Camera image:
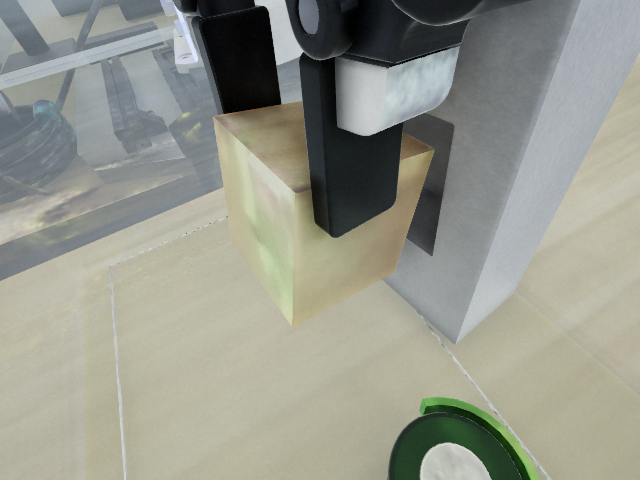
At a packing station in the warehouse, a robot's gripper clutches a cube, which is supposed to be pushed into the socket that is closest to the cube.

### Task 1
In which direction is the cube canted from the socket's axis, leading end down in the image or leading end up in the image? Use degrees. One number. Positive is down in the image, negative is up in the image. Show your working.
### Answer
Leading end at (365, 186)
30 mm back along its center line: (298, 210)
If it were straight, that would be at (299, 225)
The difference has a component of 13.9 px up in the image
At about 2.96 px/mm, that's 13.9 / 2.96 = 4.7 mm
Its tail end leans asin(4.7 / 30) = 9° that way, so its leading end points down in the image
Answer: 9

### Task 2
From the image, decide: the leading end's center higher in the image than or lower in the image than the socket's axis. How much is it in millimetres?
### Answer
0.9 mm lower

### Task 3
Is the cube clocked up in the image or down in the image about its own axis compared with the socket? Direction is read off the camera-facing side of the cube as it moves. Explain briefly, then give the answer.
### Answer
Across its leading end, its midline runs from (356, 237) to (379, 117)
Matched to the socket, that would run from (357, 239) to (376, 116)
So it's rolled about 3° down in the image
Answer: down

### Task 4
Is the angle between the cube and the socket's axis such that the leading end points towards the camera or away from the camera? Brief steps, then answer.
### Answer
If it were straight, the cube would be seen about 61° from end-on
It's seen about 52° from end-on
Its tail end leans 61 - 52 = 9° towards the camera, so its leading end points away from the camera
Answer: away

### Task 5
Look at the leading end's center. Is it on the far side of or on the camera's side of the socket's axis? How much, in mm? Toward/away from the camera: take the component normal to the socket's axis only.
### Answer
7.7 mm to the far side

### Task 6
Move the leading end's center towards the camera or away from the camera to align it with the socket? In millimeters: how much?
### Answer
7.7 mm towards
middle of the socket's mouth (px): (386, 170)
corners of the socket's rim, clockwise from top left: (337, 78), (454, 124), (432, 257), (349, 196)
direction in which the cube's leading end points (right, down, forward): [0.82, -0.34, 0.46]
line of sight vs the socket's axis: 56 degrees
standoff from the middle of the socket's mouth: 6.0 mm
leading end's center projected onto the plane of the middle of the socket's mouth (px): (377, 179)
